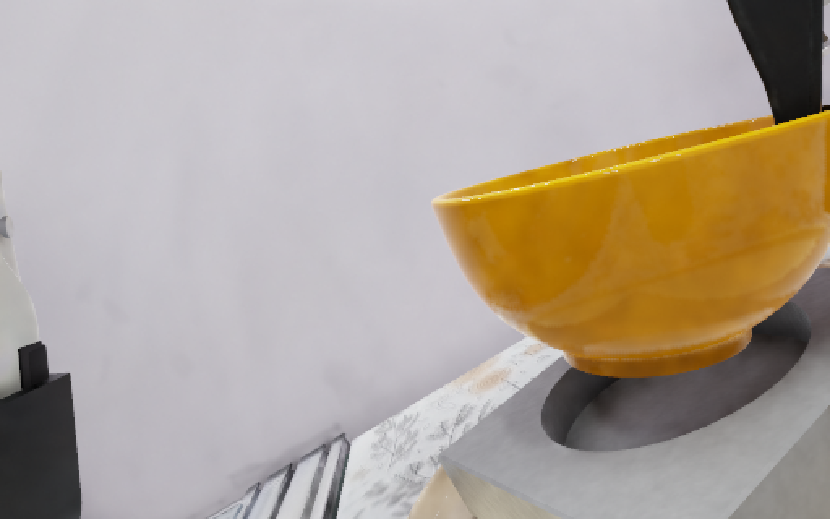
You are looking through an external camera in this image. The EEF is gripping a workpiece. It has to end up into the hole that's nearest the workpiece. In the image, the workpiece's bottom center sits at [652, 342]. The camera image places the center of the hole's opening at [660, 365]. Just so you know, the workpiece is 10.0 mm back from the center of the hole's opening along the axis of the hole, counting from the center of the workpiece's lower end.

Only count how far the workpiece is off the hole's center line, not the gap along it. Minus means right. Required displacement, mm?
1.0 mm

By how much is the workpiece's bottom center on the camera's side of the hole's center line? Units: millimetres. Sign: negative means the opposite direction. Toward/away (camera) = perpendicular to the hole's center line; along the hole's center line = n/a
5.0

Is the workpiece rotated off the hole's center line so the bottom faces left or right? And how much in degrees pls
left, 17 degrees

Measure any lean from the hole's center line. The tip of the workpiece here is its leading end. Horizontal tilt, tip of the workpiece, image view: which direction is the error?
Left

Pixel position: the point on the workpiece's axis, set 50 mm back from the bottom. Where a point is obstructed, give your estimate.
[620, 182]

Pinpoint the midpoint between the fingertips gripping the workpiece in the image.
[827, 211]

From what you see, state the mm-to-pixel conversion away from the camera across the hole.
1.4

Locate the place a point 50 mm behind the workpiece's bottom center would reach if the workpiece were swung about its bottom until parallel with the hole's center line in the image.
[572, 200]

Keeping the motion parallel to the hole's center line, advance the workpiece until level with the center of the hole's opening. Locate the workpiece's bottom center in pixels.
[667, 370]
